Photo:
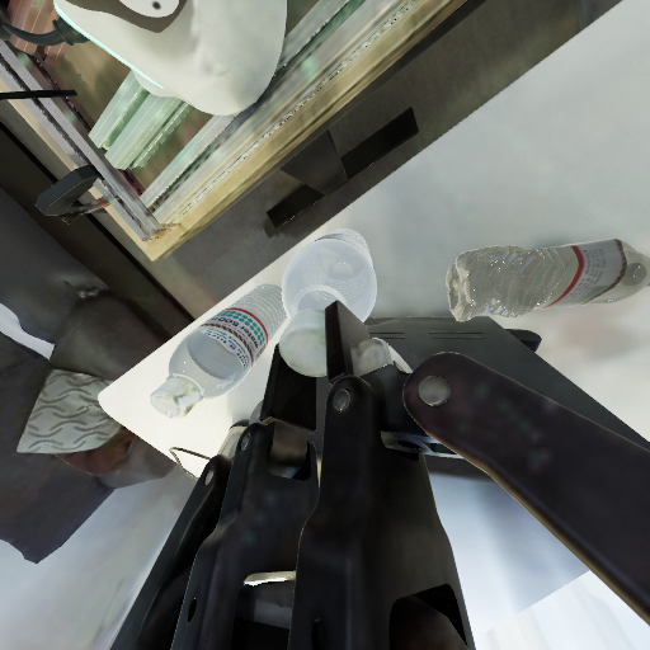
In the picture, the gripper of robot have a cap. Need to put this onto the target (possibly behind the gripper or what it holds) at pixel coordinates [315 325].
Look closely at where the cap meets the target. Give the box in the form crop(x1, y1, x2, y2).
crop(260, 260, 390, 390)
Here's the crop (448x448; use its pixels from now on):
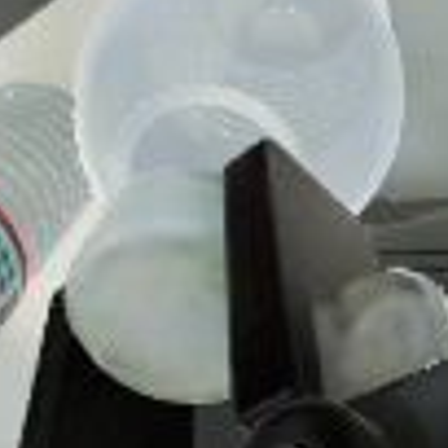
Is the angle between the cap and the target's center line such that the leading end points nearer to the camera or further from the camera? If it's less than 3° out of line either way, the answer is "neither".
neither
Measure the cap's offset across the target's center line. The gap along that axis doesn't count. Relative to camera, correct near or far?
Near
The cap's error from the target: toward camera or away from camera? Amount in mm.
Away from camera, 3 mm.
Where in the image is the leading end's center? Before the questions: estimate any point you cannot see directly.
(195, 259)
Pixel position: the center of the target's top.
(189, 225)
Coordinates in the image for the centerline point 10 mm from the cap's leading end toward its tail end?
(179, 303)
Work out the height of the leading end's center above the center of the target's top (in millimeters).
3 mm
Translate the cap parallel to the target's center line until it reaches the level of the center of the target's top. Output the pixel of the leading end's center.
(198, 249)
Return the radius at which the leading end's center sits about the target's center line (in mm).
4 mm
